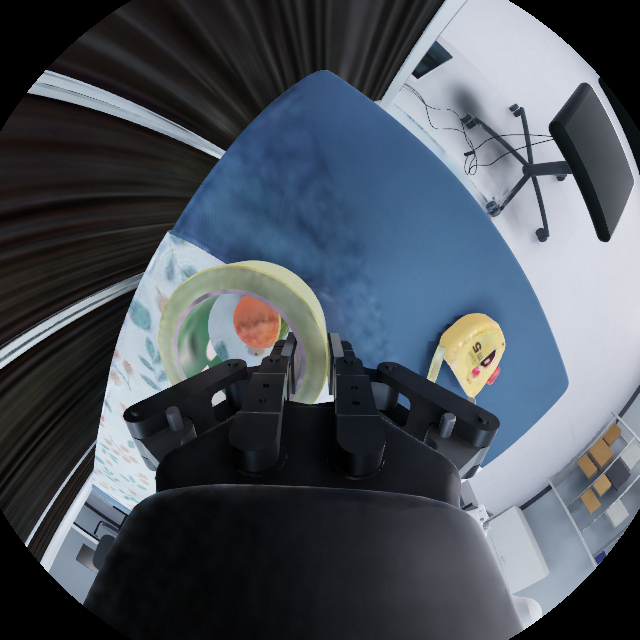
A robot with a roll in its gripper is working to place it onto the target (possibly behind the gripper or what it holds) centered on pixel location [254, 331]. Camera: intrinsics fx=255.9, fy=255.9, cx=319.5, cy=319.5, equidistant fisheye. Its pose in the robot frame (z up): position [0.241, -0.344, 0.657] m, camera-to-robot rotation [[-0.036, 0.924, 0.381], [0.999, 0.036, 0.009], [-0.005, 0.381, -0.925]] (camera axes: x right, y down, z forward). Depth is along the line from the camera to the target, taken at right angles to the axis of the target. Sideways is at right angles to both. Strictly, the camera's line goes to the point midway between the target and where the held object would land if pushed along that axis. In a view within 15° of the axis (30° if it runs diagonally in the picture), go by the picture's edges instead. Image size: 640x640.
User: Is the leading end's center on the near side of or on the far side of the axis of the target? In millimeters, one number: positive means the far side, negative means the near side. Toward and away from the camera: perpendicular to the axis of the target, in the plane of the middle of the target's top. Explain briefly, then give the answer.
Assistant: Leading end at [254, 332], target at [254, 331]
Gap along the axis ≈ 8.0 mm
Pushed straight on, it lands at [257, 328]
Its miss has a component of 4.1 px to the near side
Scale that way ≈ 1.16 px/mm
Offset = 4.1 / 1.16 = 3.5 mm
Answer: -3.5
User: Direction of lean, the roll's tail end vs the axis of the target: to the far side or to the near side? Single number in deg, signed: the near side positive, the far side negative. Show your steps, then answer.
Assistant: If it were straight, the roll would be seen about 29° from end-on
It's seen about 24° from end-on
Its tail end leans 29 - 24 = 5° to the near side, so its leading end points to the far side
Answer: 5
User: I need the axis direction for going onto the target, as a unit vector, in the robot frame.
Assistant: [0.00, 0.00, -1.00]
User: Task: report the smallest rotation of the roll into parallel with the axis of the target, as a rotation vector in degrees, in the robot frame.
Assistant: [0, 7, 0]
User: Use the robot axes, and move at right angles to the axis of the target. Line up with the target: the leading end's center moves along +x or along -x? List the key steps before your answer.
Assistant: Move right ≈ -0.4 mm, along [0.50, 0.87, 0.00]
Move to the far side ≈ 3.5 mm, along [0.87, -0.50, 0.00]
x: -0.4 × 0.5 + 3.5 × 0.87 = 2.8 mm
Answer: +x
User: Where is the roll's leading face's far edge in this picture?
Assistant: [227, 383]
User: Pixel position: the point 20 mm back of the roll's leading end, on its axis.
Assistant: [247, 342]
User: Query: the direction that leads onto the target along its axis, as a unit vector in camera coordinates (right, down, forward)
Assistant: [0.01, -0.38, 0.92]
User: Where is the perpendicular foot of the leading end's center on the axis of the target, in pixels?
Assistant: [252, 336]
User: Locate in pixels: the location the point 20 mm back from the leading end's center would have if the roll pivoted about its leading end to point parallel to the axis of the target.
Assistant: [247, 345]
